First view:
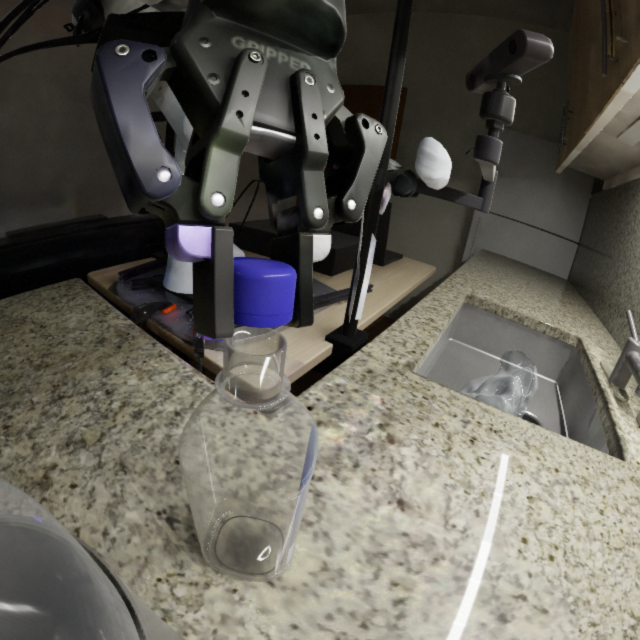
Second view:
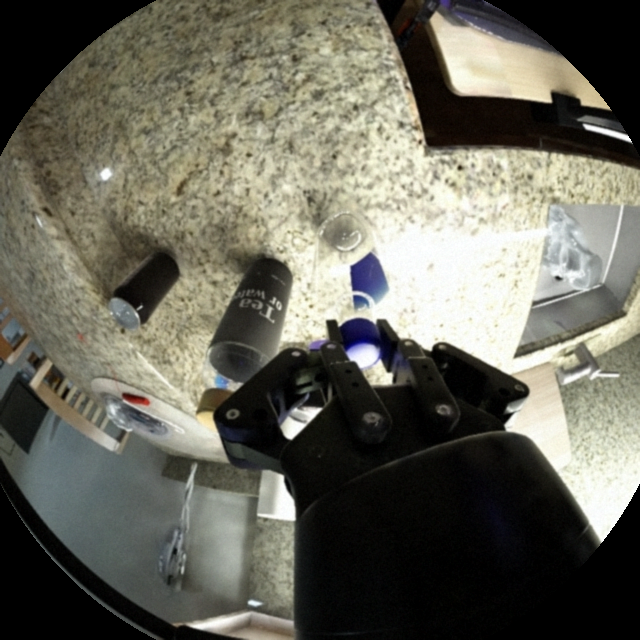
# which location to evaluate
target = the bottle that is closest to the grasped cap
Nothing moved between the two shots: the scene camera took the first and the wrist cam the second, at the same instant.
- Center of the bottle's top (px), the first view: (255, 340)
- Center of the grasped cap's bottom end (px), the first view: (253, 313)
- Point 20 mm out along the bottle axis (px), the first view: (259, 292)
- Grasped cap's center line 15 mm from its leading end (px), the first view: (257, 275)
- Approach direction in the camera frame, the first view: [-0.15, 0.89, 0.42]
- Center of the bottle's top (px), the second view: (356, 327)
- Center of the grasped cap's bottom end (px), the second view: (356, 335)
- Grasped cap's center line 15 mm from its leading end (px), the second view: (360, 350)
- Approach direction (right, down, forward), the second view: [0.04, -0.66, 0.75]
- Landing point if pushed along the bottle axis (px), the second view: (355, 324)
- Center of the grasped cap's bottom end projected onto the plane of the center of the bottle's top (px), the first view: (251, 338)

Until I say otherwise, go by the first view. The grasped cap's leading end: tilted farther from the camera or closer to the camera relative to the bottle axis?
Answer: Closer

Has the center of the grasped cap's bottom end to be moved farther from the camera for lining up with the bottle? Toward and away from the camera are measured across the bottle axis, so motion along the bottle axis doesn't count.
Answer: No

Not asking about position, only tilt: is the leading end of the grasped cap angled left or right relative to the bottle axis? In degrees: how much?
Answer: Left, 1 degree

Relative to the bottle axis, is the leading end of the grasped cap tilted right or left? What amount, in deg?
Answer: Left, 1 degree
